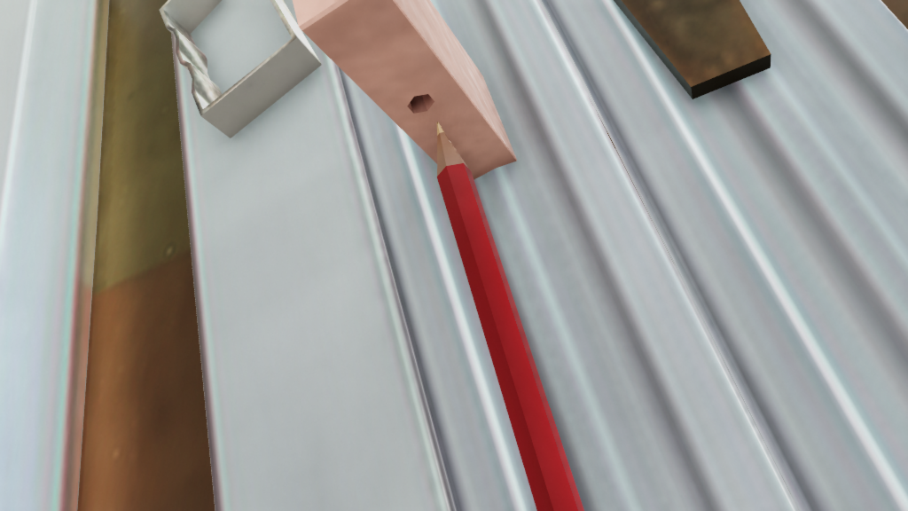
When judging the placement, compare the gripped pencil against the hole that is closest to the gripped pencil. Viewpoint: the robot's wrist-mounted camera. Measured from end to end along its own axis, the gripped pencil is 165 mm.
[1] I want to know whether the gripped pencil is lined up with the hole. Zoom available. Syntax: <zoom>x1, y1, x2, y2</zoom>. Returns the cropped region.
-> <zoom>360, 50, 530, 220</zoom>
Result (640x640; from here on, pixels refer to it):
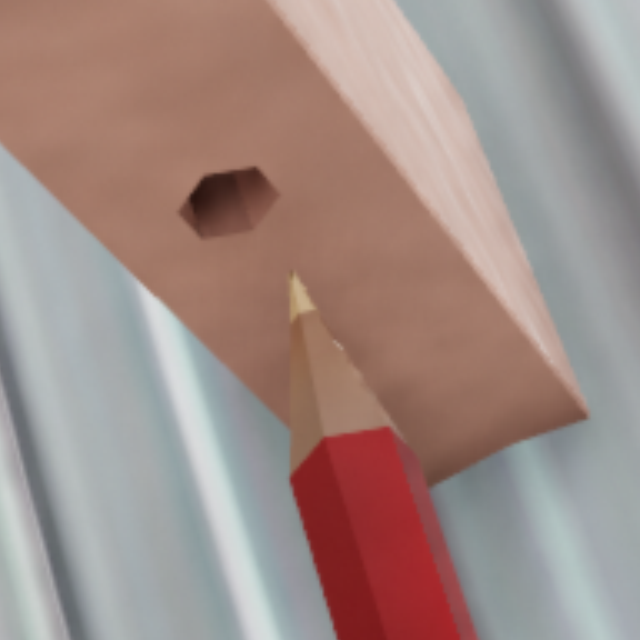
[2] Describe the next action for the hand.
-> Shift the gripped pencil 2 mm left and 7 mm to the near side. Then guide it straight in.
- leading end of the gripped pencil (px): (291, 273)
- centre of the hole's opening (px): (229, 203)
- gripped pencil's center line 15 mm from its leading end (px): (349, 454)
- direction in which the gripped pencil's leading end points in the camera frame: [-0.25, -0.85, 0.47]
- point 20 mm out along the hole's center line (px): (313, 452)
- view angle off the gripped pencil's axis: 51°
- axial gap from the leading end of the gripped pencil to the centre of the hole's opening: 1 mm
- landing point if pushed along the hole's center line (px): (286, 259)
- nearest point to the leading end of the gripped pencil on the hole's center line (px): (234, 217)
